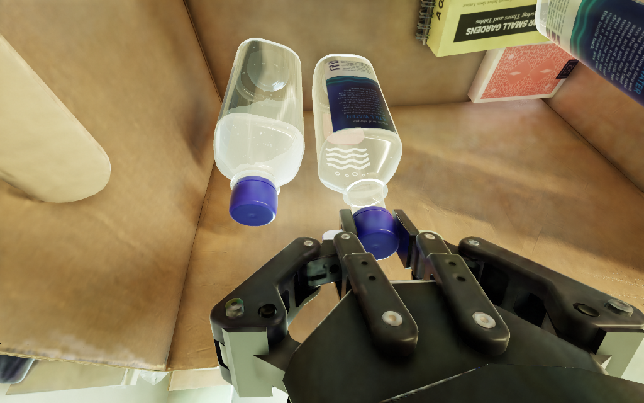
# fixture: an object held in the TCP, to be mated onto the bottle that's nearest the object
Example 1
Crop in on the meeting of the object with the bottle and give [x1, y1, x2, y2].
[320, 170, 430, 280]
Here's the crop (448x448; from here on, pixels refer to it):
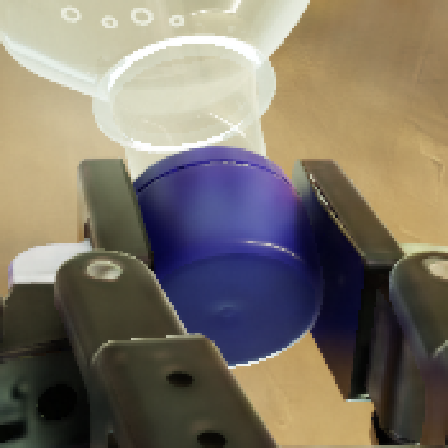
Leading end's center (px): (205, 208)
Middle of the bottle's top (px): (202, 183)
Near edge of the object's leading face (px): (191, 144)
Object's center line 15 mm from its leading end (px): (220, 278)
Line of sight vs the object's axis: 45°
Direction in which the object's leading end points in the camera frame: [0.00, -0.64, 0.77]
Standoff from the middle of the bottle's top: 9 mm
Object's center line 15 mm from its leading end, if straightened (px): (223, 291)
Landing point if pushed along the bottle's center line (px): (196, 164)
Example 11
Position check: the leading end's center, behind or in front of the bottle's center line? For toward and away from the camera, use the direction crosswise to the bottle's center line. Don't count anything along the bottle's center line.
In front
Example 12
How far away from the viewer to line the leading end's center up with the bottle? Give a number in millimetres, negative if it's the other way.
6
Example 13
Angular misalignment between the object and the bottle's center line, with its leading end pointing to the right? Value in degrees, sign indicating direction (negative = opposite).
0
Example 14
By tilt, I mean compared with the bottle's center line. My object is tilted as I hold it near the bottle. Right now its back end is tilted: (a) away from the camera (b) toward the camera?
b
